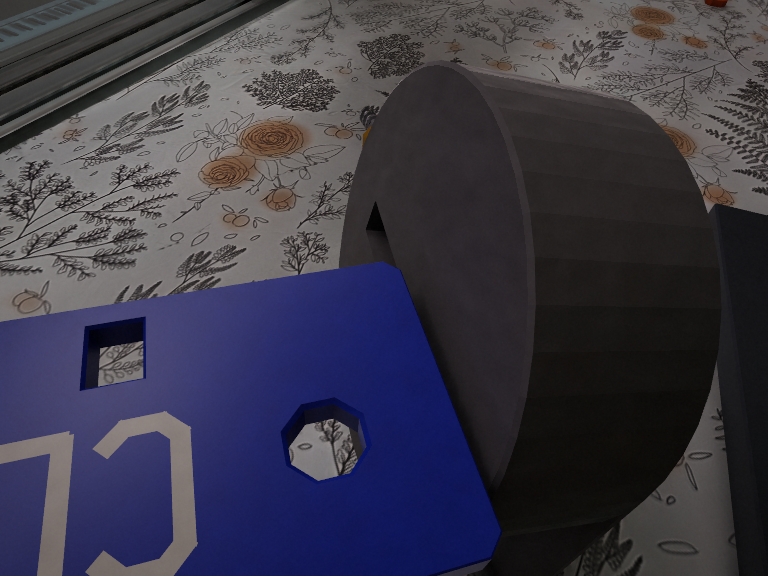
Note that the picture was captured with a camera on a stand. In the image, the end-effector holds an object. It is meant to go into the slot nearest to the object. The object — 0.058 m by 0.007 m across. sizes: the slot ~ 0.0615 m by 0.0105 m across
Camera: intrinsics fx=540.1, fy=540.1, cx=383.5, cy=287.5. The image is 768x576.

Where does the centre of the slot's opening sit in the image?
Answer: [395, 300]

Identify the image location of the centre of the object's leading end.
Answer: [440, 388]

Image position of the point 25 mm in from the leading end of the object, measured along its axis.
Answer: [301, 418]

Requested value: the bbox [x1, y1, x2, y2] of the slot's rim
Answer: [365, 200, 439, 428]

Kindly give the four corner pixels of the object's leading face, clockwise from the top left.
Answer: [398, 263], [507, 541], [496, 554], [395, 285]

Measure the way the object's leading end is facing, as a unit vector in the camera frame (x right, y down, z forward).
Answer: [0.96, -0.16, 0.22]

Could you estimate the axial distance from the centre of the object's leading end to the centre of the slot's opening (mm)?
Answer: 3.7

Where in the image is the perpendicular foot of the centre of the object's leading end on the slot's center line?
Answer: [381, 300]

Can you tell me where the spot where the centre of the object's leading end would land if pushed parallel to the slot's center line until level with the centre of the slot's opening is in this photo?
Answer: [458, 387]

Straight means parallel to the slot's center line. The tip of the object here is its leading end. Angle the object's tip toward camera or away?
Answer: away

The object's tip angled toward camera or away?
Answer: toward

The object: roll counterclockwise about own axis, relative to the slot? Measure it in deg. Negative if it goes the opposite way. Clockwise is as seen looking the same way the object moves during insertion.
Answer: -1

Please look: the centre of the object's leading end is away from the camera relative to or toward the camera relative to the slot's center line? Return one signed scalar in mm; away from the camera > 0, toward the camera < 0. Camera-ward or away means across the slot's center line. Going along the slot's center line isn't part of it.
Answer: -30.6

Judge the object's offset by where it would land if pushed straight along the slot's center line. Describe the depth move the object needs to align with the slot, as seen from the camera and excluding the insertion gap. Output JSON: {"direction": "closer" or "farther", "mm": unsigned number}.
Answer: {"direction": "farther", "mm": 30.6}

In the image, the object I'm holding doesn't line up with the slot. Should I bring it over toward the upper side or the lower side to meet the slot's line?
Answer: upper

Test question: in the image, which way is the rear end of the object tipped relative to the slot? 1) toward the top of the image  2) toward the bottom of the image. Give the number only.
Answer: 2

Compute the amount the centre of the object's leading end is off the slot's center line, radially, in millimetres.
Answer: 35.4
